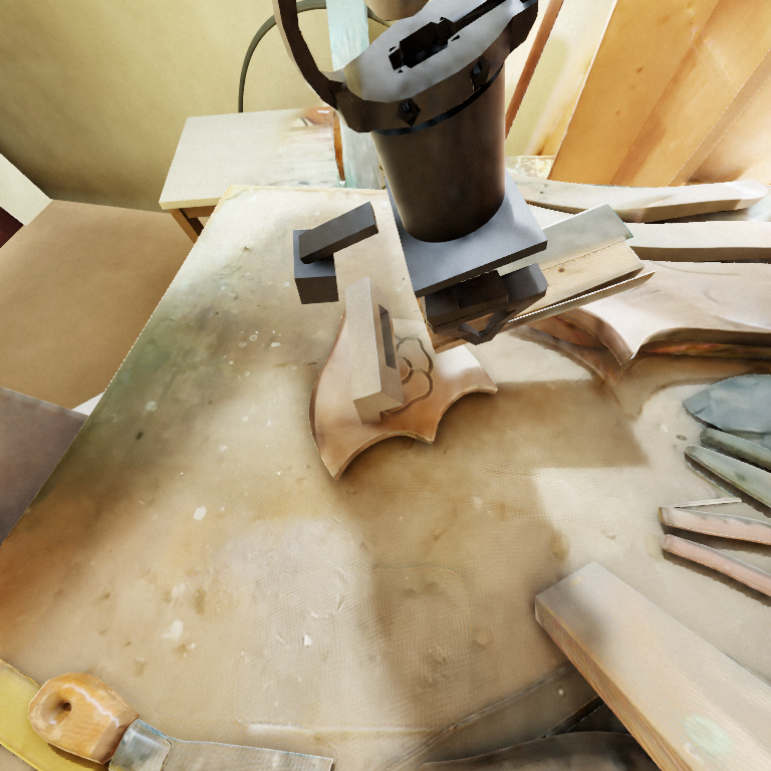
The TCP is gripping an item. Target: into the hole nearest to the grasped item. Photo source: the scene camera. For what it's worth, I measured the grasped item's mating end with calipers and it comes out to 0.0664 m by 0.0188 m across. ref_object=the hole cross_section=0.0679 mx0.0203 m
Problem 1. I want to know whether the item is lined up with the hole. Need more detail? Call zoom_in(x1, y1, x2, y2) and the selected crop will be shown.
zoom_in(320, 100, 730, 510)
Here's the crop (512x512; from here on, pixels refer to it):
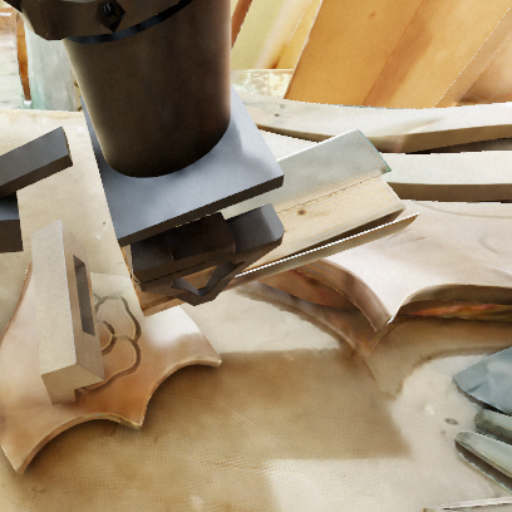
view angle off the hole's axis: 69.4 degrees
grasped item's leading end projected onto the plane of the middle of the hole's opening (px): (83, 294)
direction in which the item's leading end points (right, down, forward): [-0.92, 0.32, 0.21]
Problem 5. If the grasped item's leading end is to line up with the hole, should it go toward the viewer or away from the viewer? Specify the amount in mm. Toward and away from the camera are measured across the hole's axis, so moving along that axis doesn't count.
Can't tell exactly from this view: somewhere between 7.0 mm toward and 5.0 mm away. A closer look or another angle would help.
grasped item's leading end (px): (129, 276)
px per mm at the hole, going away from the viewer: 0.5
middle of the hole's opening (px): (83, 294)
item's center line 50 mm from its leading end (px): (201, 248)
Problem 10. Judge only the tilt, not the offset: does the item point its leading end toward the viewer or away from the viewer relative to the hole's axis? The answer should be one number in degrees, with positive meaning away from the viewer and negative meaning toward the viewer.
-12.2
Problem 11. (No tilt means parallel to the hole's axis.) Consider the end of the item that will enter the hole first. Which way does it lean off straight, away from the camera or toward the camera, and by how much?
Toward the camera, 12.2°
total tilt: 12.2 degrees
